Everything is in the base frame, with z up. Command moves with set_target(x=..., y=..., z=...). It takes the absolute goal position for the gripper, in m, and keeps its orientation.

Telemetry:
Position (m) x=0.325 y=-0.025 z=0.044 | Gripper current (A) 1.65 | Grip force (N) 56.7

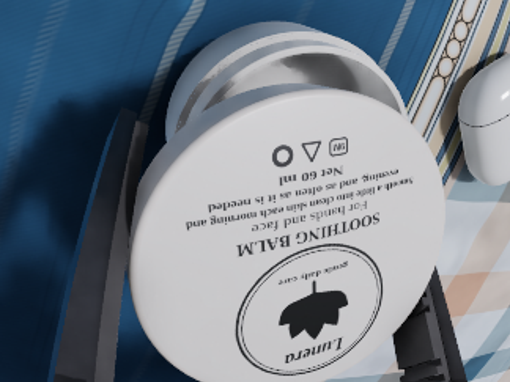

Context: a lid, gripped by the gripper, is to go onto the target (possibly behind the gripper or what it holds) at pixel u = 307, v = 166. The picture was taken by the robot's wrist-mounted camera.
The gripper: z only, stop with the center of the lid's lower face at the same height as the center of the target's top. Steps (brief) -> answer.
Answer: Now at x=0.325 y=-0.025 z=0.044
Move by x=0.000 y=0.000 z=-0.022
x: 0.325 + 0.000 = 0.325
y: -0.025 + 0.000 = -0.025
z: 0.044 - 0.022 = 0.022
Final answer: set_target(x=0.325, y=-0.025, z=0.022)
